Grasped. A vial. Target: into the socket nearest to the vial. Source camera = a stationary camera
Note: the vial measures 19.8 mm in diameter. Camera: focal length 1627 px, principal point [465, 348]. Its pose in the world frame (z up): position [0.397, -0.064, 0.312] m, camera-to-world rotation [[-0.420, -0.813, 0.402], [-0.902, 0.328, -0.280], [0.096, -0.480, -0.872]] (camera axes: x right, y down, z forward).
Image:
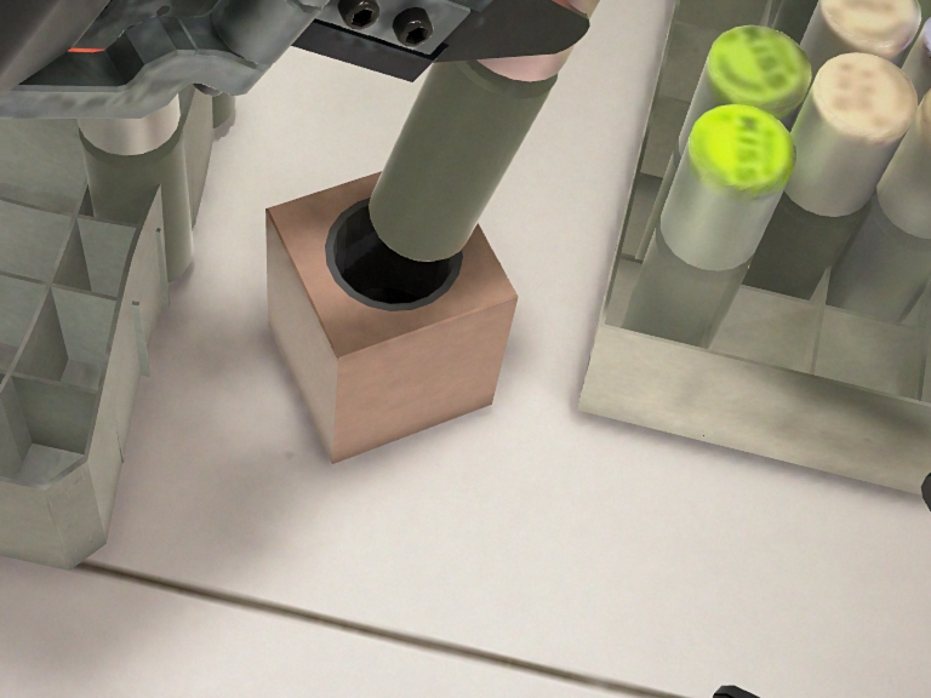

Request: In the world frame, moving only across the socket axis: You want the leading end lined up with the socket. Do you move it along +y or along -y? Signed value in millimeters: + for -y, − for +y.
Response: -3.8
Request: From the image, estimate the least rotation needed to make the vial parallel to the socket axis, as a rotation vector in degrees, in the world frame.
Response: [-15, 0, 0]
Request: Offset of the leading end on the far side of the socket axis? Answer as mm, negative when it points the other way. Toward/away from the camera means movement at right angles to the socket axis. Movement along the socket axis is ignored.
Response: 1.4
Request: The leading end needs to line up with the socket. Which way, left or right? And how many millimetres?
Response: left, 3.6 mm
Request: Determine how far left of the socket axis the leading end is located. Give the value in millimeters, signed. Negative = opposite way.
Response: -3.6
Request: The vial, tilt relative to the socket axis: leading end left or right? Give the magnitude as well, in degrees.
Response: left, 13.4°
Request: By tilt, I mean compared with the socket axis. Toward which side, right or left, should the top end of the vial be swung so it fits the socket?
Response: left
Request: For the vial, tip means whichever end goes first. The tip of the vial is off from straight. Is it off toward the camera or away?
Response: toward
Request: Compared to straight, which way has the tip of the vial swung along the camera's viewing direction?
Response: Toward the camera
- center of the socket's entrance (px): [394, 251]
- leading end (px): [416, 224]
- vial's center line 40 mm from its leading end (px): [489, 81]
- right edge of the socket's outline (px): [454, 258]
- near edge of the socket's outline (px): [387, 303]
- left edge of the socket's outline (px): [333, 244]
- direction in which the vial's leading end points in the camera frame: [-0.33, 0.55, 0.77]
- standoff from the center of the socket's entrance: 8.3 mm
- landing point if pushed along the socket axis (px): [413, 247]
